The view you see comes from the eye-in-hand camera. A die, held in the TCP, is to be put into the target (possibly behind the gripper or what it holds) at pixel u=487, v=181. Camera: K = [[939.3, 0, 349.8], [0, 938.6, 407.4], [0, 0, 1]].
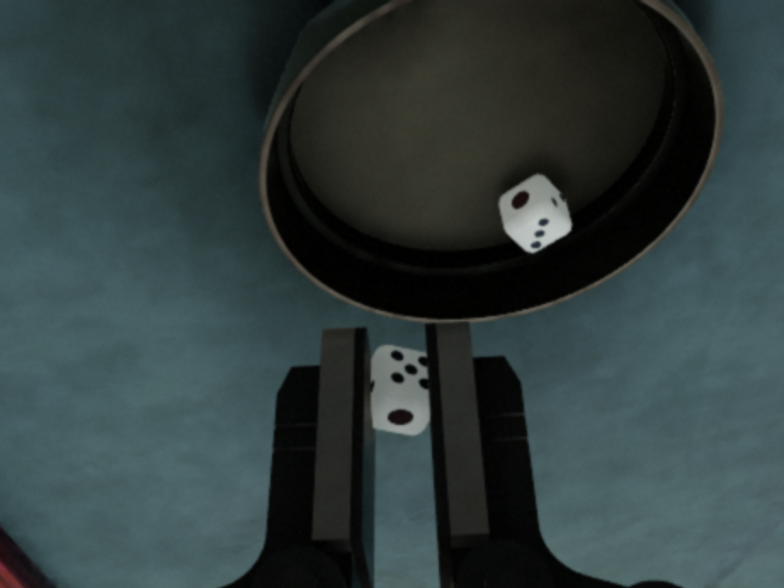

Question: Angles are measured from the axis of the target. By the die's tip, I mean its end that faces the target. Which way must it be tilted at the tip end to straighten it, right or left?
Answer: left

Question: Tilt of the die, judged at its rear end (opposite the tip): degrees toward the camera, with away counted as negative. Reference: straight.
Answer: 6°

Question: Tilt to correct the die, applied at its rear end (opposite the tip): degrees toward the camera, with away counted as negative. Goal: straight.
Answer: -6°

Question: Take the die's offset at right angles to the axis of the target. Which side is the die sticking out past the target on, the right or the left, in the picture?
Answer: left

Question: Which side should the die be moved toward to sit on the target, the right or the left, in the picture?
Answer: right

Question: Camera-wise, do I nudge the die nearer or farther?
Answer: nearer

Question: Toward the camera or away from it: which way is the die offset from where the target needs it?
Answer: Away
